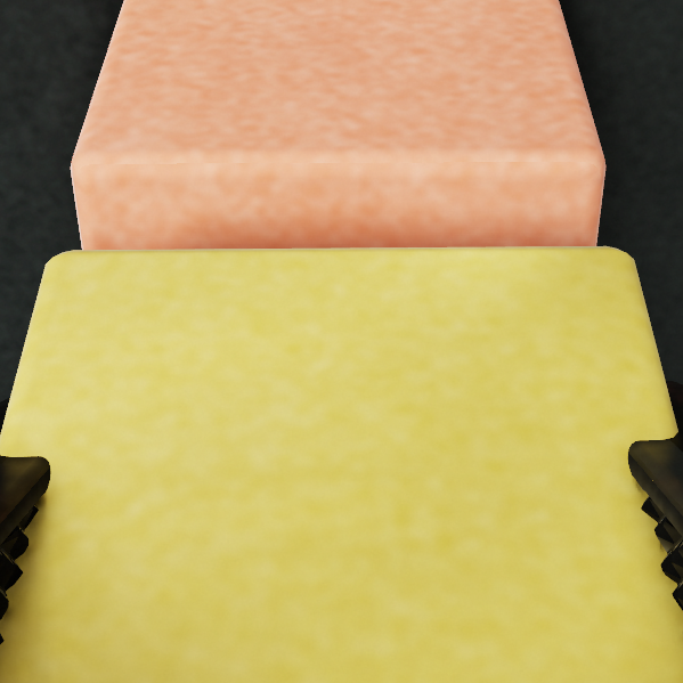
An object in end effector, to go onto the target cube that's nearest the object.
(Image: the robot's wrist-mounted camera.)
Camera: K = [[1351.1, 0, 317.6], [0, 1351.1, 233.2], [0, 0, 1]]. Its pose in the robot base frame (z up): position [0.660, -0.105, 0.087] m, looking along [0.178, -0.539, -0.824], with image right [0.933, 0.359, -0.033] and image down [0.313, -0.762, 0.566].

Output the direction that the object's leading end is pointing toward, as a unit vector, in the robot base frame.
[-0.04, 0.07, -1.00]

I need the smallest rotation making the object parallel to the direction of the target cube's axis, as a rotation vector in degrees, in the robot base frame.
[-4, -3, 0]

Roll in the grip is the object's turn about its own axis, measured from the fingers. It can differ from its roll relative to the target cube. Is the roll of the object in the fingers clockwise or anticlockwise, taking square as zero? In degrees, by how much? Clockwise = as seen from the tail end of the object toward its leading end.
Clockwise, 1°

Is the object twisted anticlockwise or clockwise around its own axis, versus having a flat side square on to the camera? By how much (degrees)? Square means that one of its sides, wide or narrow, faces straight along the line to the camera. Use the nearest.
Anticlockwise, 1°

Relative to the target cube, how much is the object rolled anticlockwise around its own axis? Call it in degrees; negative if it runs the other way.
0

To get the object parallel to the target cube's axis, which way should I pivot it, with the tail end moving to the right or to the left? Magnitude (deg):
Left, 1°

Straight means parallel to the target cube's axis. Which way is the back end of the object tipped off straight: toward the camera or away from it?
The back end is tipped away from the camera.

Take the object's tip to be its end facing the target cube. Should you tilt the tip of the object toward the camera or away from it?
away

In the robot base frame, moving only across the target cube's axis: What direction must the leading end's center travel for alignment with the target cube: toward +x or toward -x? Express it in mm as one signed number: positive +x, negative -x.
0

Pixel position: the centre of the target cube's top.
(337, 371)

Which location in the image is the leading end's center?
(341, 439)

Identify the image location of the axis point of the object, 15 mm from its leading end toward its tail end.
(341, 633)

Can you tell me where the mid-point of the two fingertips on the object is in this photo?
(344, 556)

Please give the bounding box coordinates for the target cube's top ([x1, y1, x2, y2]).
[64, 160, 610, 545]

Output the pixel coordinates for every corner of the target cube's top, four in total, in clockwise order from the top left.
(64, 160), (610, 162), (562, 545), (118, 539)

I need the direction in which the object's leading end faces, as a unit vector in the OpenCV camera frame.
[0.02, -0.63, 0.78]

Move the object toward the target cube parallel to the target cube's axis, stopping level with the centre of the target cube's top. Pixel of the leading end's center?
(343, 374)
